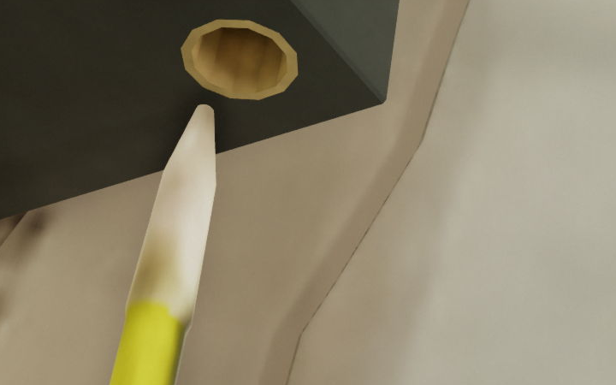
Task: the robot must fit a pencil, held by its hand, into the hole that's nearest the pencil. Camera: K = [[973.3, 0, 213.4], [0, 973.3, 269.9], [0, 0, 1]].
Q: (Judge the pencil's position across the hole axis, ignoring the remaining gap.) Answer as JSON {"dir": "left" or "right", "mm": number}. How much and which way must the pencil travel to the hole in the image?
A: {"dir": "right", "mm": 2.2}
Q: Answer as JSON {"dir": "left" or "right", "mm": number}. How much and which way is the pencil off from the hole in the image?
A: {"dir": "left", "mm": 2.2}
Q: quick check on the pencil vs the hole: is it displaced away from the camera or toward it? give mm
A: away from the camera, 7.8 mm
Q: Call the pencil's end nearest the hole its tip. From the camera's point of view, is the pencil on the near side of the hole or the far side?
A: The far side.
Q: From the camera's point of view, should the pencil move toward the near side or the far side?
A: Toward the near side.
